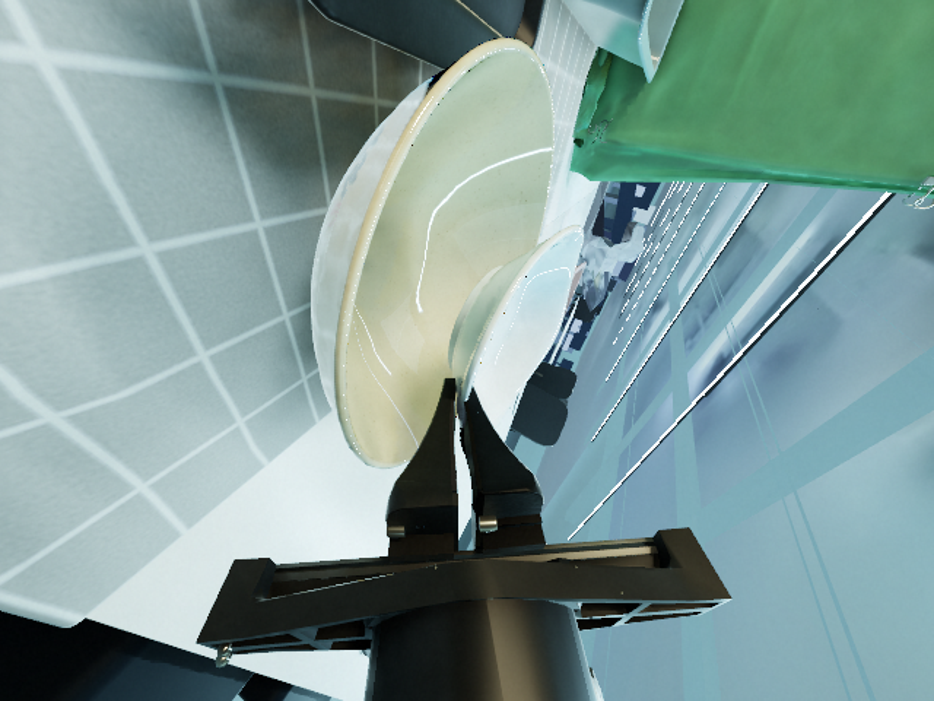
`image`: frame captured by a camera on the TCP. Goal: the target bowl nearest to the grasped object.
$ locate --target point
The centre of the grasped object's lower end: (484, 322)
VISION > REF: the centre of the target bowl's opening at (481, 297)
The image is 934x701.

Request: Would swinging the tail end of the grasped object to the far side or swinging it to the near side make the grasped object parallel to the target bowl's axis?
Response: Far side
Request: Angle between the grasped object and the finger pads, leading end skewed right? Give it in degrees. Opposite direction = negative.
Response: -50
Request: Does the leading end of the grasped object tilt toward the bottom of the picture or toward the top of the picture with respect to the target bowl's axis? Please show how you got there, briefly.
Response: Leading end at (484, 322)
30 mm back along its center line: (525, 342)
If it were straight, that would be at (527, 340)
The difference has a component of 3.0 px toward the bottom of the picture
At about 1.65 px/mm, that's 3.0 / 1.65 = 1.8 mm
Its tail end leans asin(1.8 / 30) = 3° that way, so its leading end points toward the top of the picture
So: Up
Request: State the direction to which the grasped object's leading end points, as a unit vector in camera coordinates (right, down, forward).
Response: [-0.81, -0.45, 0.39]
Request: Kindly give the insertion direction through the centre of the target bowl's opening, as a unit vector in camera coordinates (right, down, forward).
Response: [-0.87, -0.39, 0.29]
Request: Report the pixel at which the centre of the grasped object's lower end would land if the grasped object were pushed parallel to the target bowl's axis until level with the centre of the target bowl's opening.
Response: (477, 319)
